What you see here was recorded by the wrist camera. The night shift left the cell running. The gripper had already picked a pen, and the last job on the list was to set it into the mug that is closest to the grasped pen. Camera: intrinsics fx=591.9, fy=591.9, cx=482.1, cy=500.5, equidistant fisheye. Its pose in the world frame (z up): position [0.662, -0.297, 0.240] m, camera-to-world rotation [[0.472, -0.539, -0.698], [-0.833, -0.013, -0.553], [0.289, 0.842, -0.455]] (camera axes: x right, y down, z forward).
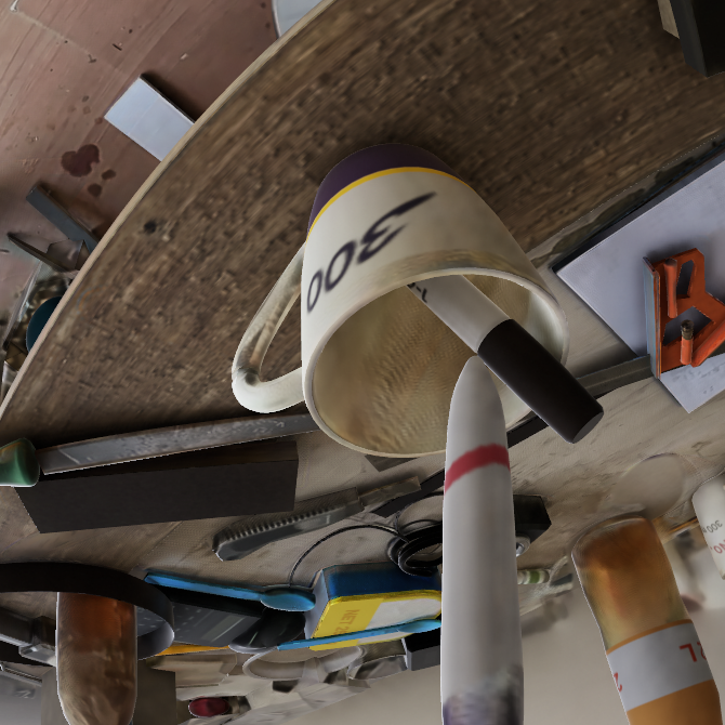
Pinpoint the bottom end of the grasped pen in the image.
(475, 357)
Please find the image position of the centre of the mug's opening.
(439, 375)
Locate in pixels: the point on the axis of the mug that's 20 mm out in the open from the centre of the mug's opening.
(456, 425)
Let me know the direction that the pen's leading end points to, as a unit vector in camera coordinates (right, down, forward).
[-0.02, -0.80, 0.60]
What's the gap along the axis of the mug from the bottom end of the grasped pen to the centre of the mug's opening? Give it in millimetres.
1.4 mm
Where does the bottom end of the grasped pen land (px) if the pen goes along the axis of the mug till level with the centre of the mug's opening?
(473, 353)
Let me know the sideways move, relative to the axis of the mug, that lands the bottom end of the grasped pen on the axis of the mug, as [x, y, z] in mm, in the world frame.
[-11.0, 6.5, 0.0]
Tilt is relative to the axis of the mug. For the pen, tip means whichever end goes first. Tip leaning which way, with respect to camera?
Away from the camera.
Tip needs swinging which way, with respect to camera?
Toward the camera.
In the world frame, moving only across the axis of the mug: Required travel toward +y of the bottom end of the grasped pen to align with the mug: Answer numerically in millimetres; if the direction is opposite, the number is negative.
6.5
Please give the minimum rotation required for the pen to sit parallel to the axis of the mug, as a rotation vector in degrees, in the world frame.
[17, 0, 0]
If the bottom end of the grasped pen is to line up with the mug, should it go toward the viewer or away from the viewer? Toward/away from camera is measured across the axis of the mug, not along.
away
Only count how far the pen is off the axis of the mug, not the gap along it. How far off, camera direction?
4.1 mm too close to the camera.
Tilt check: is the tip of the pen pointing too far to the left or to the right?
right
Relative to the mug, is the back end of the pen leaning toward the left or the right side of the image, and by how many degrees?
Toward the left side, 13 degrees
